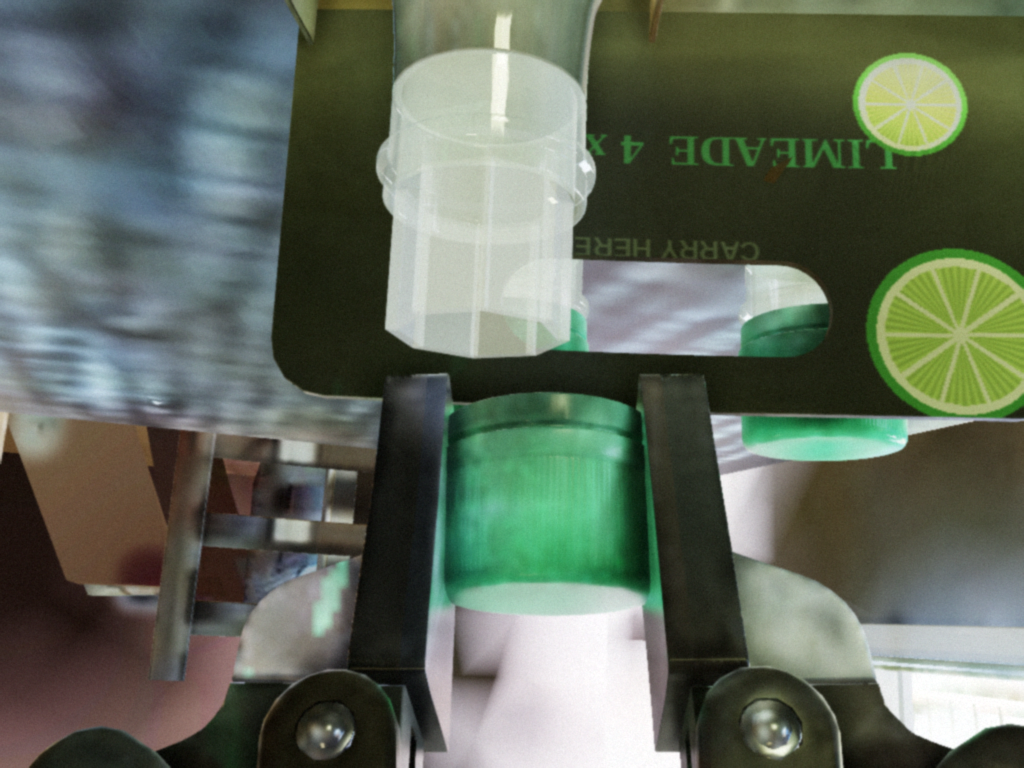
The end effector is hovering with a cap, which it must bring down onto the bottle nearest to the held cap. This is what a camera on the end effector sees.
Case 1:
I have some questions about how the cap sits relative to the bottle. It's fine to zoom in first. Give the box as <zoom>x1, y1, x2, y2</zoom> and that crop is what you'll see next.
<zoom>270, 300, 720, 750</zoom>
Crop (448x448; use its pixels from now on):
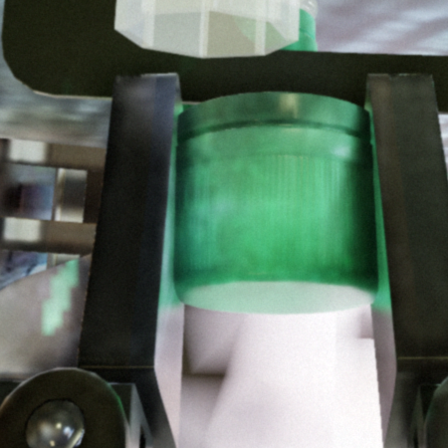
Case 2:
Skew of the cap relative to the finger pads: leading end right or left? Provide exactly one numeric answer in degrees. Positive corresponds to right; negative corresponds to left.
1
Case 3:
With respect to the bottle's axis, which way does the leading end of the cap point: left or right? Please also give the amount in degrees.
1 degree left
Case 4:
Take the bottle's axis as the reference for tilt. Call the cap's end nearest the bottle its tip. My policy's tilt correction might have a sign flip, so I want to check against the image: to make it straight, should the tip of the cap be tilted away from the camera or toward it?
The tip should be tilted toward the camera.
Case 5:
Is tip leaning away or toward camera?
away
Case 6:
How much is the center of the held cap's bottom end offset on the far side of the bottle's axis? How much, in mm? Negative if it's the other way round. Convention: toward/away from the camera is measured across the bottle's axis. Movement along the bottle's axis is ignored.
9.9
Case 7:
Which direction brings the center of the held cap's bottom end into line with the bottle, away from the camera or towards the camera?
towards
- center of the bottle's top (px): x=208, y=35
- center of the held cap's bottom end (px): x=275, y=128
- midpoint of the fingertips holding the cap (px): x=274, y=121
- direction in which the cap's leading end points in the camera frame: [0.01, -0.93, 0.37]
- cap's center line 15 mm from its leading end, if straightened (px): x=271, y=252
